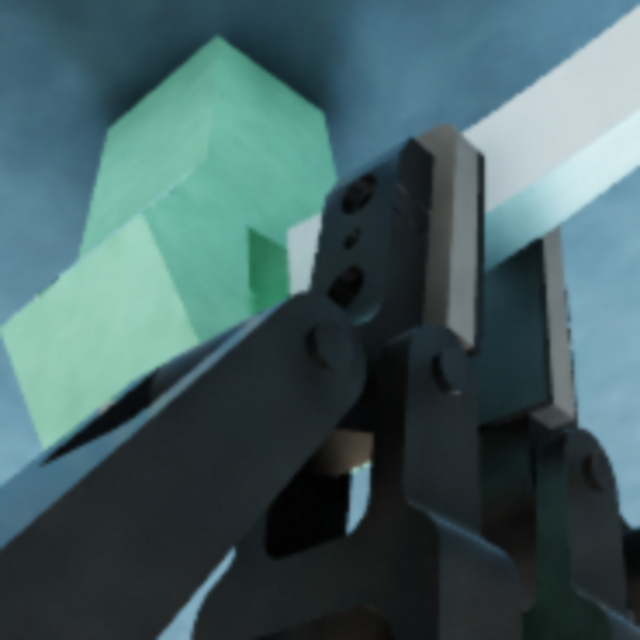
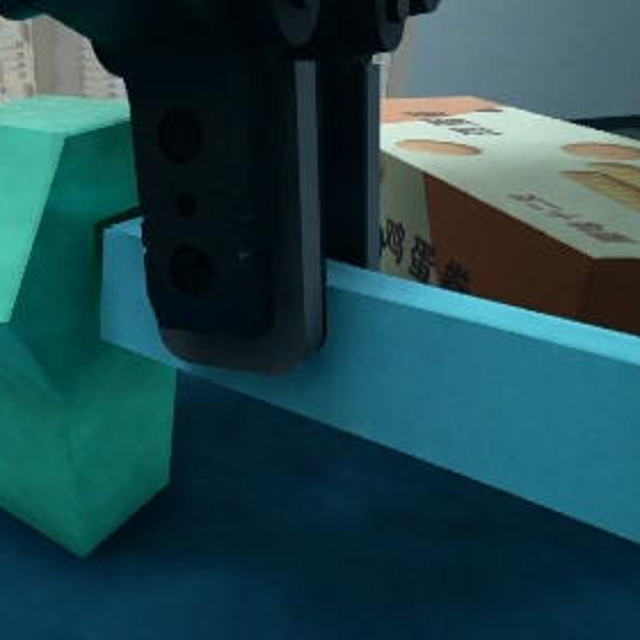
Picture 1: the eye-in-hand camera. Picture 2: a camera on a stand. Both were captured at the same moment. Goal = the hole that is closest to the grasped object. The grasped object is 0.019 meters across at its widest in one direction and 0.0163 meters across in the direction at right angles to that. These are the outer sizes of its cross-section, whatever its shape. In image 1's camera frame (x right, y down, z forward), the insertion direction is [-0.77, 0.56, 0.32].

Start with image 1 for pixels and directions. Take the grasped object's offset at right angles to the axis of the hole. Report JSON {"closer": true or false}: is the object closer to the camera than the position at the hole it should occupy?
{"closer": false}
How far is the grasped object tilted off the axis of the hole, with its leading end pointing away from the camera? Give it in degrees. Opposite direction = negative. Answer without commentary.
-2
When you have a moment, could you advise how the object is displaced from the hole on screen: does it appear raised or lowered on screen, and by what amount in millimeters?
Lowered, 3.3 mm
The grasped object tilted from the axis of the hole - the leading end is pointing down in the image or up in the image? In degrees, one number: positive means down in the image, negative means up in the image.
0
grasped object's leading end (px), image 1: (325, 295)
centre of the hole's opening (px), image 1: (290, 295)
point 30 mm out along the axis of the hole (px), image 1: (430, 194)
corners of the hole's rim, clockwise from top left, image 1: (247, 225), (323, 270), (333, 367), (250, 325)
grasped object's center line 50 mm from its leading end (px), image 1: (574, 117)
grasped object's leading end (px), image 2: (133, 272)
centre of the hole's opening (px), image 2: (127, 265)
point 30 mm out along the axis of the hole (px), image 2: (284, 307)
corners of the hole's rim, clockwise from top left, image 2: (93, 223), (156, 198), (155, 301), (96, 334)
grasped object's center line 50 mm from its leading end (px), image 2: (446, 370)
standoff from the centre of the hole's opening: 4.2 mm
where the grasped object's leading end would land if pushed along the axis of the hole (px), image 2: (113, 267)
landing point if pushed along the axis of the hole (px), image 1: (306, 308)
